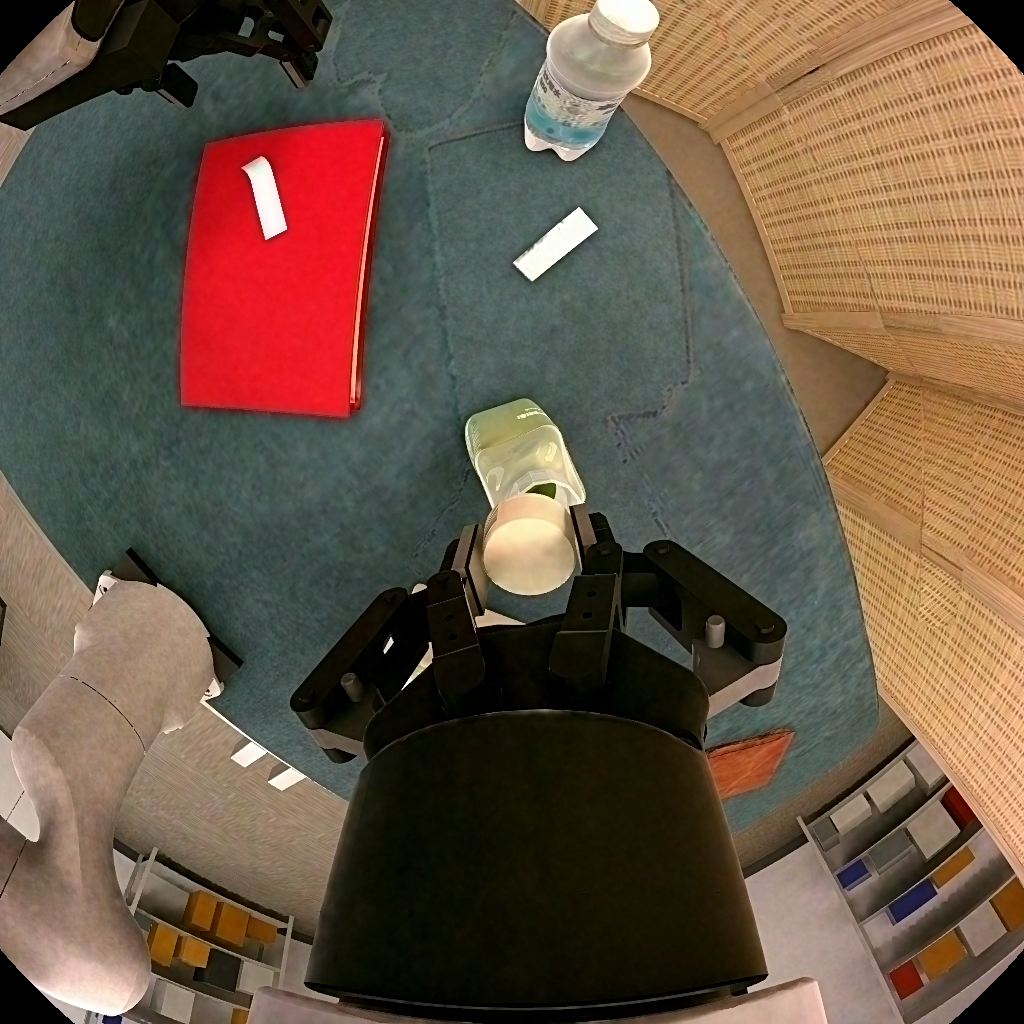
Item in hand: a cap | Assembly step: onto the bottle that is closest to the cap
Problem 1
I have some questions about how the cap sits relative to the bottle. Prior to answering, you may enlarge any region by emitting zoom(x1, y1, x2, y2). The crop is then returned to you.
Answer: zoom(410, 410, 610, 610)
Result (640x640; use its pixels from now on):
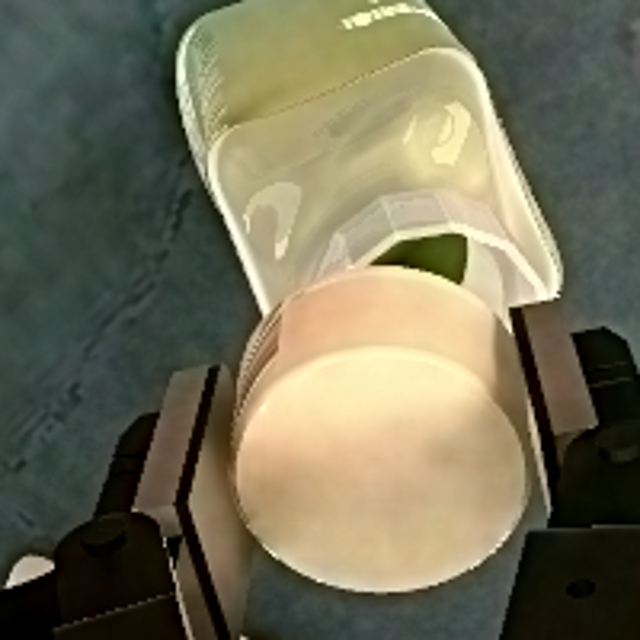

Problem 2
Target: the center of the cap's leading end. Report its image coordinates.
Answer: [382, 394]

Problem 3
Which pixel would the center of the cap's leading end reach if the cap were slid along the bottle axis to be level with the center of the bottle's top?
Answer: [370, 352]

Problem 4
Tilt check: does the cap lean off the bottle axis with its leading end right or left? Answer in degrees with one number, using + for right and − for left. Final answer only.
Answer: 9

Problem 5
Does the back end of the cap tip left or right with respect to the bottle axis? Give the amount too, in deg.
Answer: 9 degrees left

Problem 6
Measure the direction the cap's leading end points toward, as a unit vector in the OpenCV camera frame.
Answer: [0.04, -0.49, 0.87]

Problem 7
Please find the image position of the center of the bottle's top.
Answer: [438, 332]

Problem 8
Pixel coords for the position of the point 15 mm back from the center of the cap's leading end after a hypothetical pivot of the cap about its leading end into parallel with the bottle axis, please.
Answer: [396, 445]

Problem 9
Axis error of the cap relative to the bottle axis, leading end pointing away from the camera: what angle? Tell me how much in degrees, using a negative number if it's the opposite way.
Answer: -4

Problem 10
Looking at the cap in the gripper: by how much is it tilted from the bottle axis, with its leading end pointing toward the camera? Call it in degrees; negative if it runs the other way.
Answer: 4

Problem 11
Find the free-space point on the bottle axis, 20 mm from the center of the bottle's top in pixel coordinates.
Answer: [461, 392]

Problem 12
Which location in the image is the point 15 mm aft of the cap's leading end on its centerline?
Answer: [380, 457]

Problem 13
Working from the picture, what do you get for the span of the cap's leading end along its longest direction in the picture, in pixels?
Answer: 287

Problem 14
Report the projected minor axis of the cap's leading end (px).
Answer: 242
